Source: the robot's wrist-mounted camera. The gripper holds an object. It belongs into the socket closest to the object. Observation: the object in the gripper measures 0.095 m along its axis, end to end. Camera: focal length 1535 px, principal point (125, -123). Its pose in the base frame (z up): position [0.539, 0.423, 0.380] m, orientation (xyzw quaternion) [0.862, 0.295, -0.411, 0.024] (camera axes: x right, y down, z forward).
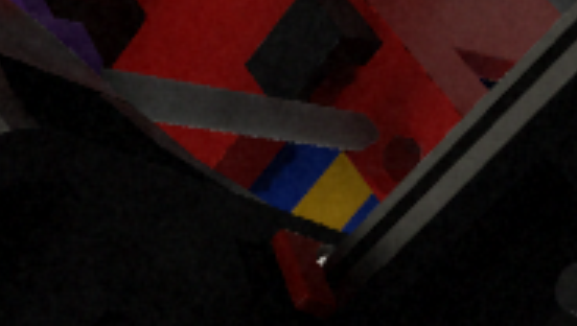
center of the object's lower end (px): (375, 134)
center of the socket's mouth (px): (394, 157)
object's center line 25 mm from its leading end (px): (275, 118)
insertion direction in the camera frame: [0.72, 0.20, 0.66]
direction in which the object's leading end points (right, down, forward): [0.71, 0.21, 0.68]
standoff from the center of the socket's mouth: 1 mm
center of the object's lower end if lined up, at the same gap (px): (389, 156)

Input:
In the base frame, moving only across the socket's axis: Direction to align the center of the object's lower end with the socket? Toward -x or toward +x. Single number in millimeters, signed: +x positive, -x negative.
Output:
5

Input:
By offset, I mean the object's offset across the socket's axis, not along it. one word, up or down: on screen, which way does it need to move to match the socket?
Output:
down

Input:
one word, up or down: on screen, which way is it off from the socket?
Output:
up

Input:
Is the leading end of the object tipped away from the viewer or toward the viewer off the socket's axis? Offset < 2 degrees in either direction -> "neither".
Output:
neither

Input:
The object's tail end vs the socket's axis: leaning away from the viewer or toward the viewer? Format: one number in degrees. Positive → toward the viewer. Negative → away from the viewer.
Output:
1

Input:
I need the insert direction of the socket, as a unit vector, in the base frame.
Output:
[0.00, 0.00, -1.00]

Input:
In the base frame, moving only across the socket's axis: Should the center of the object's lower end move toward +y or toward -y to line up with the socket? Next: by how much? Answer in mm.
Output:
1 mm -y

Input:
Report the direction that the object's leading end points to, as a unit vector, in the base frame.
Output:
[-0.01, -0.02, -1.00]

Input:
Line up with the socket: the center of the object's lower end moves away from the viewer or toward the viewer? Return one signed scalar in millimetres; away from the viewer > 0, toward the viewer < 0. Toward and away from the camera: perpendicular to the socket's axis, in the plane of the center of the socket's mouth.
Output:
-3

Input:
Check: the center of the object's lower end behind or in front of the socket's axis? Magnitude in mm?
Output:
3 mm behind

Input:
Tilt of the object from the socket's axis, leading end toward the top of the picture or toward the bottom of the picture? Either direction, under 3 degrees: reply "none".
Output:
none
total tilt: 1 degree
